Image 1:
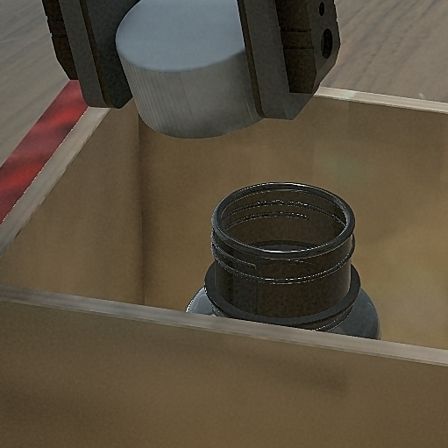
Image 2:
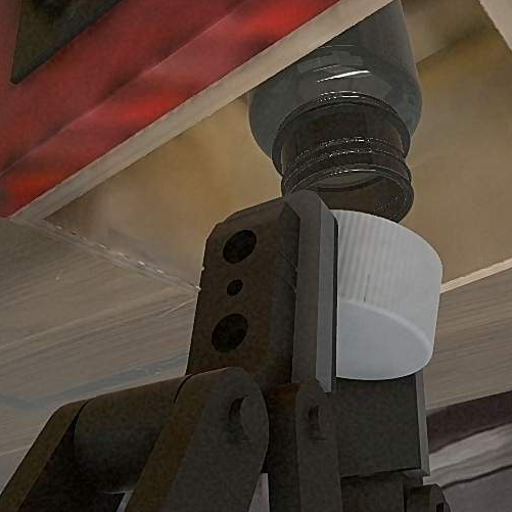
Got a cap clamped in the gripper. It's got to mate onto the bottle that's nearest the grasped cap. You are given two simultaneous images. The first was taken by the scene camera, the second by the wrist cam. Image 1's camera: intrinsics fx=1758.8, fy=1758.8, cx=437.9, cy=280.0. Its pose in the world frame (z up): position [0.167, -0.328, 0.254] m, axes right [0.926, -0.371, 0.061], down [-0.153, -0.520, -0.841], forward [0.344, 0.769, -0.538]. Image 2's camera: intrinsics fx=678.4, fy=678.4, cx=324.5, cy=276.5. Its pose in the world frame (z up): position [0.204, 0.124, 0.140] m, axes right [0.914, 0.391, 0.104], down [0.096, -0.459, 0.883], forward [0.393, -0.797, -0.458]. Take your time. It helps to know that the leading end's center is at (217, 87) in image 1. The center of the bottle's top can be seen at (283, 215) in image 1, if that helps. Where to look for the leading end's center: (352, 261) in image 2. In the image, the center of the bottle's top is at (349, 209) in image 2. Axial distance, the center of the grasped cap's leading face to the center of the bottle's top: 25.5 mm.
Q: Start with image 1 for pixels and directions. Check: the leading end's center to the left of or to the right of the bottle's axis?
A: left
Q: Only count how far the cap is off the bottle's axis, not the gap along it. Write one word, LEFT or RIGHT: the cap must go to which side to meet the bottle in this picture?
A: RIGHT
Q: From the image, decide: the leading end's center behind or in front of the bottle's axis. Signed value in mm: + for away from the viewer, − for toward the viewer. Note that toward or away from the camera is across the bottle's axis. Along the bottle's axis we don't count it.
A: 13
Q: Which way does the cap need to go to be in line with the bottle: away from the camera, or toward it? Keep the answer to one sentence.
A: It needs to go toward the camera.
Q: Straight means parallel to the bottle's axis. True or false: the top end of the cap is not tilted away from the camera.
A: True
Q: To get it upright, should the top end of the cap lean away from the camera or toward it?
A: away
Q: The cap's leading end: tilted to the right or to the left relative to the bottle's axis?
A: right
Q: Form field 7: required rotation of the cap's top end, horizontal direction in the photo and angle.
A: Right, 14°
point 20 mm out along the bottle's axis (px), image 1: (285, 137)
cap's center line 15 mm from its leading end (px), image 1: (200, 33)
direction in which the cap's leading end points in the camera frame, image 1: [0.16, 0.72, 0.67]
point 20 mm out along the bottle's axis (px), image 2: (359, 280)
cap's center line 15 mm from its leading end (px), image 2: (339, 327)
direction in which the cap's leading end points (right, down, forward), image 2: [0.18, -0.86, 0.48]
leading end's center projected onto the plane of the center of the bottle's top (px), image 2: (338, 161)
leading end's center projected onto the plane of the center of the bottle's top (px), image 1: (217, 186)
